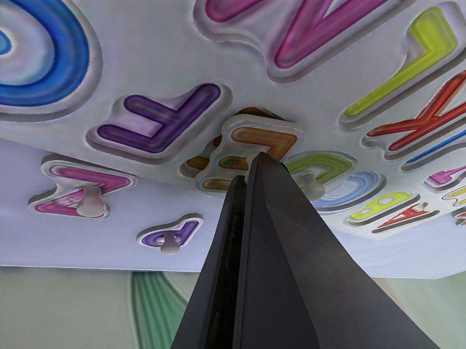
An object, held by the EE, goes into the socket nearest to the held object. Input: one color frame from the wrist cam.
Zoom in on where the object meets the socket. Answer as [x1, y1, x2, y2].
[160, 50, 370, 260]
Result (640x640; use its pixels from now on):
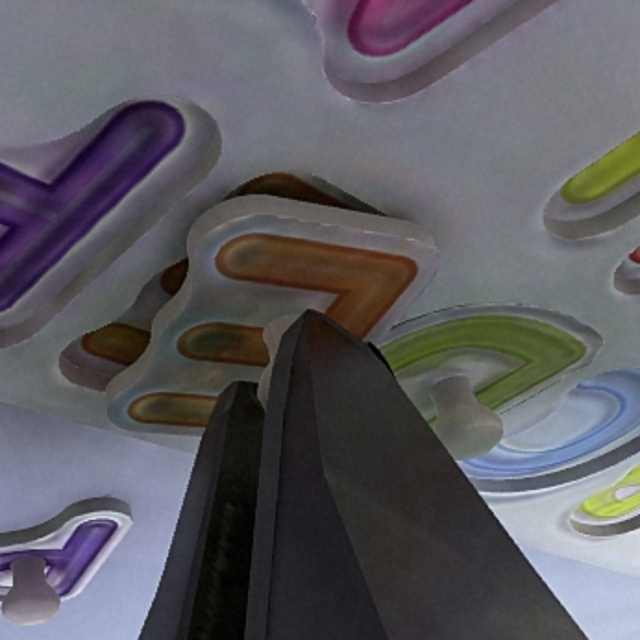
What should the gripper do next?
Turn the object 17.9° clockwise, as seen from its tail end. Shift the object 1.7 mm to the left. Then slide it straight in.
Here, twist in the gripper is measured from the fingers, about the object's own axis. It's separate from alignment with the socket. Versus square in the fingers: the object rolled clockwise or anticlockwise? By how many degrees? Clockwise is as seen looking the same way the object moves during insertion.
15.1° anticlockwise
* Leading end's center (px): [257, 327]
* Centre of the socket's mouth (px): [240, 314]
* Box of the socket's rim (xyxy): [62, 175, 428, 417]
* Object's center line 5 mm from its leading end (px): [264, 359]
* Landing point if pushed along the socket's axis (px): [253, 313]
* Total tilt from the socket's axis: 0.6°
